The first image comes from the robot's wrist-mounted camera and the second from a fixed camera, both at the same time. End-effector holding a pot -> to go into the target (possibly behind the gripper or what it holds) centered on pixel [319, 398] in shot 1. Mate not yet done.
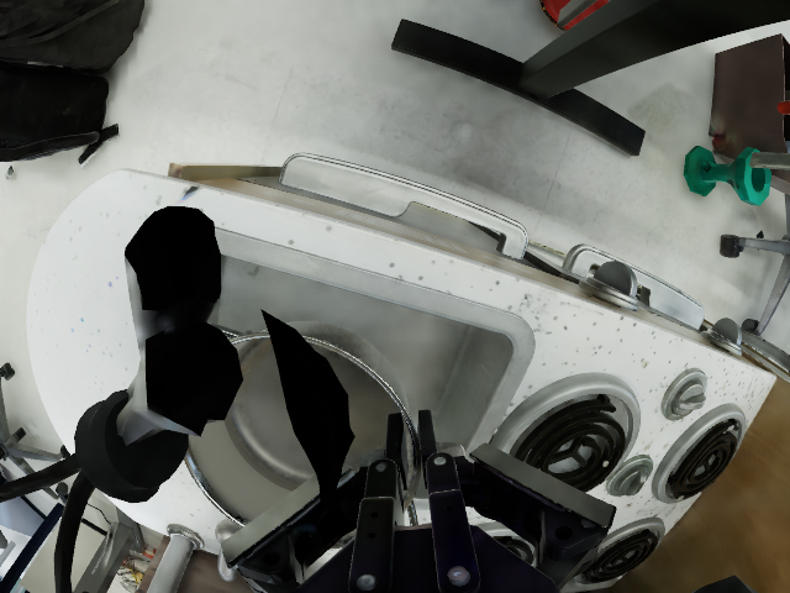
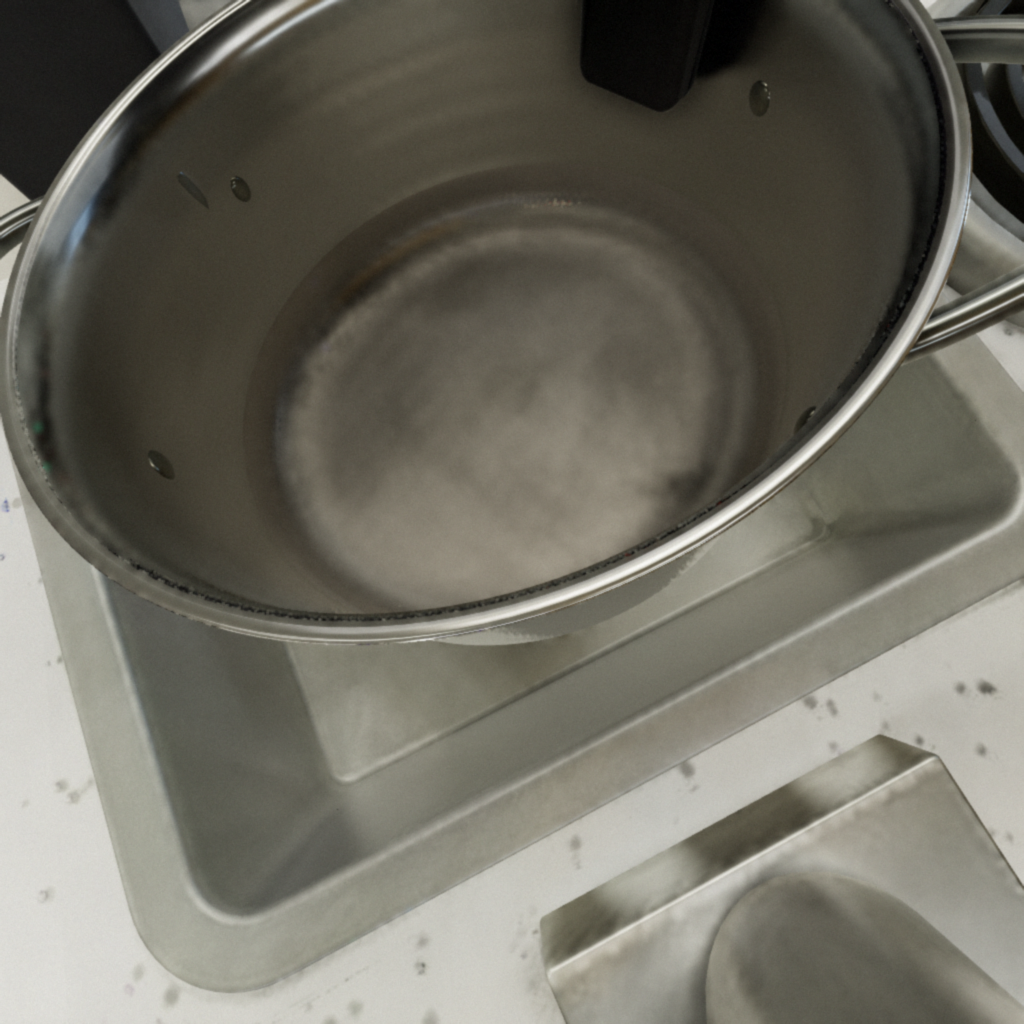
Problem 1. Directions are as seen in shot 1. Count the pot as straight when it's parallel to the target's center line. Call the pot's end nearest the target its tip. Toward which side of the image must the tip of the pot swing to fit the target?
Left
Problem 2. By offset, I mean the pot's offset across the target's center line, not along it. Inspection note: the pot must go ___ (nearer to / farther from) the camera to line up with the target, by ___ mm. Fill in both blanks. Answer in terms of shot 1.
Farther from, 1.3 mm
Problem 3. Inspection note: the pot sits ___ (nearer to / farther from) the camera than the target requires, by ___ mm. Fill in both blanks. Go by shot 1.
Nearer to, 1.3 mm
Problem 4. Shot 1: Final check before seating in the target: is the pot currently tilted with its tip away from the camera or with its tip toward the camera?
It is tilted with its tip 10° away from the camera.
